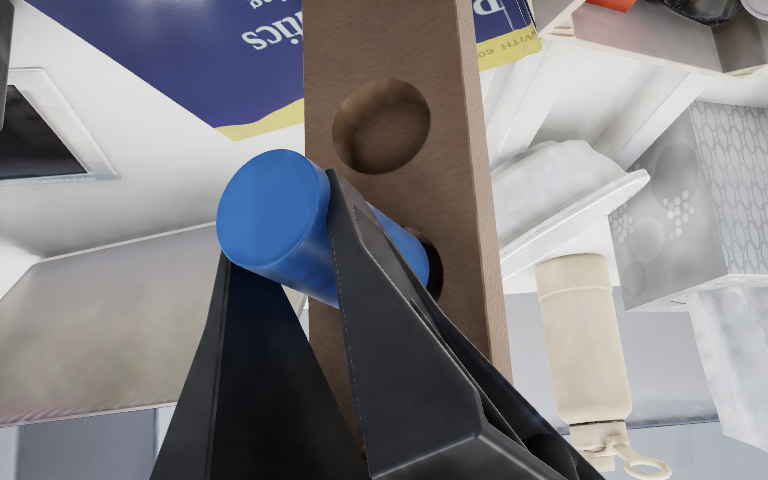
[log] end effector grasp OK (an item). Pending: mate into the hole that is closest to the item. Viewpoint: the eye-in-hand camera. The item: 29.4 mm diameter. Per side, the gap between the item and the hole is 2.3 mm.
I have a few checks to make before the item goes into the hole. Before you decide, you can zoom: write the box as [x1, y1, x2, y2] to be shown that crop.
[210, 150, 520, 460]
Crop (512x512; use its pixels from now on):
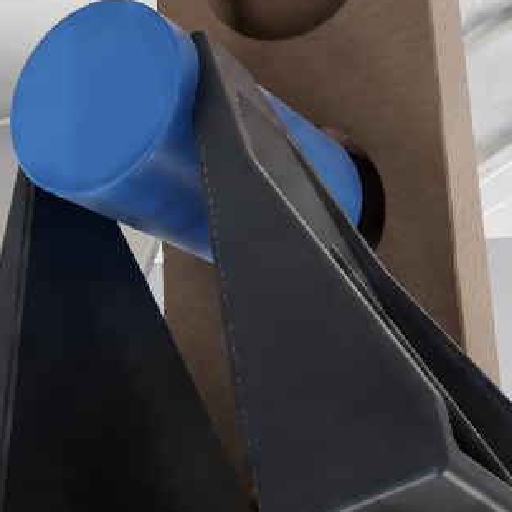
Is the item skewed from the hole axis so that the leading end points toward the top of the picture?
No
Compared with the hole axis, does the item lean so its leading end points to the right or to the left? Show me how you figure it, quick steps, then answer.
Leading end at x=289, y=207
50 mm back along its center line: x=130, y=116
If it were straight, that would be at x=178, y=128
The difference has a component of 50.3 px to the left
At about 6.36 px/mm, that's 50.3 / 6.36 = 7.9 mm
Its rear end leans asin(7.9 / 50) = 9° that way, so its leading end points to the right
Answer: Right
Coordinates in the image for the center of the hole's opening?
x=295, y=212
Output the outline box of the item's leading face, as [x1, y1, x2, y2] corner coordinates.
[220, 131, 363, 286]
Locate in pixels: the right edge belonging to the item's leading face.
x=363, y=197
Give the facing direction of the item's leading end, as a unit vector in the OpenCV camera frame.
[0.47, 0.31, 0.83]
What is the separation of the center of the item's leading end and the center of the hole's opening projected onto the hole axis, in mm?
3.3
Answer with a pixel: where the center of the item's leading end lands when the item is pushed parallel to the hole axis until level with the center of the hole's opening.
x=295, y=211
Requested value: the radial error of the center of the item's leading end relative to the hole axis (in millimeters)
0.3
